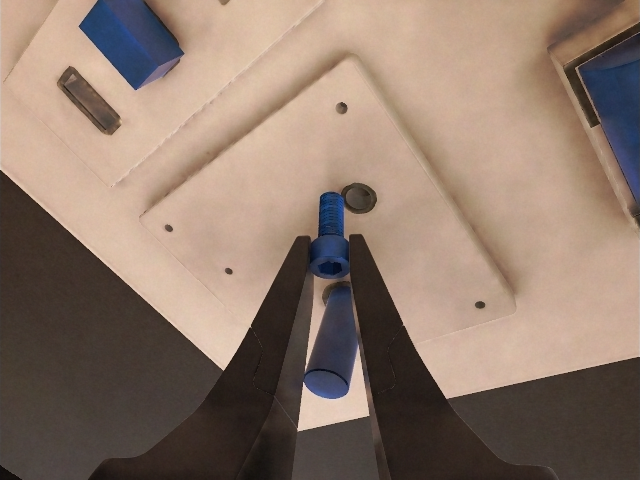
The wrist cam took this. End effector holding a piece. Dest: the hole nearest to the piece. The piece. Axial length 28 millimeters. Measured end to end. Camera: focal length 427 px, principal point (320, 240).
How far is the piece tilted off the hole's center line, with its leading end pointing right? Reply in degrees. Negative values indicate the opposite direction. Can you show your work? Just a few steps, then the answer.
Leading end at (331, 199)
20 mm back along its center line: (331, 246)
If it were straight, that would be at (317, 232)
The difference has a component of 17.1 px right
At about 3.26 px/mm, that's 17.1 / 3.26 = 5.2 mm
Its tail end leans asin(5.2 / 20) = 15° that way, so its leading end points left
Final answer: -15
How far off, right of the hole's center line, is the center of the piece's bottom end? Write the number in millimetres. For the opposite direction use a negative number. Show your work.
Leading end at (331, 199), hole at (358, 198)
Gap along the axis ≈ 4.1 mm
Pushed straight in, it lands at (334, 193)
Its miss has a component of 24.5 px left
Scale that way ≈ 2.9 px/mm
Offset = 24.5 / 2.9 = 8.4 mm
Final answer: -8.4
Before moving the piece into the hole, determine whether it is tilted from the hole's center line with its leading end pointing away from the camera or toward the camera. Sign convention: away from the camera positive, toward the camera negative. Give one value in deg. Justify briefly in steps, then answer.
Leading end at (331, 199)
20 mm back along its center line: (331, 246)
If it were straight, that would be at (317, 232)
The difference has a component of 10.9 px away from the camera
At about 2.57 px/mm, that's 10.9 / 2.57 = 4.2 mm
Its tail end leans asin(4.2 / 20) = 12° that way, so its leading end points toward the camera
Final answer: -12
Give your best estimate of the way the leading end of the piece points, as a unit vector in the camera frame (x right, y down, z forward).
[0.03, -0.79, 0.61]
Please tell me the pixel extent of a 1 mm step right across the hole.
2.9
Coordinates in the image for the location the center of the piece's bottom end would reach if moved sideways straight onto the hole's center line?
(356, 204)
